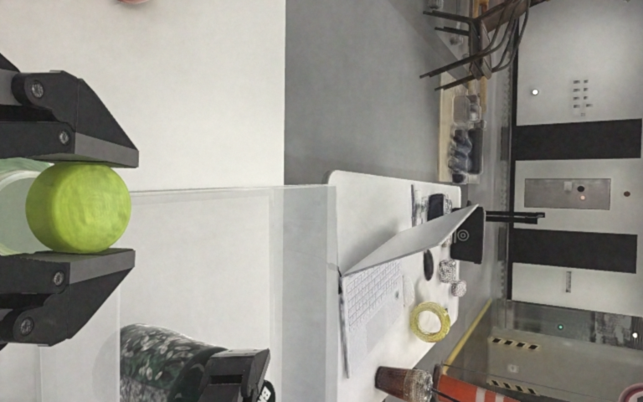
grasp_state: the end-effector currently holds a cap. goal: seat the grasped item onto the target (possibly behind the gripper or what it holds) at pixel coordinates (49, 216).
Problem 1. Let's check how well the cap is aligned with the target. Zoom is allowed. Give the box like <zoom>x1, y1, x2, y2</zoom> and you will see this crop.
<zoom>0, 110, 210, 320</zoom>
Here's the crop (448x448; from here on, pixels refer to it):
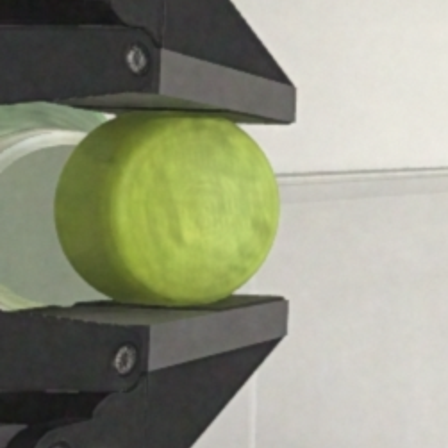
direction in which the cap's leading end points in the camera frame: [-0.91, 0.00, 0.41]
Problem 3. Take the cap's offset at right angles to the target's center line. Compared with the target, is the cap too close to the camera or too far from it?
Too far
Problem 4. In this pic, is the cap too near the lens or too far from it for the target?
Too far
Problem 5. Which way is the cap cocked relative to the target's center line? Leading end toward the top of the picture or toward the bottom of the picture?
down
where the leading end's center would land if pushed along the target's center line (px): (140, 207)
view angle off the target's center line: 28 deg
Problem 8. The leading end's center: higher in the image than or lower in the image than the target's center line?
higher
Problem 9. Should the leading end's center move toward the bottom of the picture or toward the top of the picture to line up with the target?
down
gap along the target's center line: 4.0 mm
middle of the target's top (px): (105, 228)
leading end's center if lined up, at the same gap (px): (120, 229)
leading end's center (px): (154, 207)
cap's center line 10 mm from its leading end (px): (198, 208)
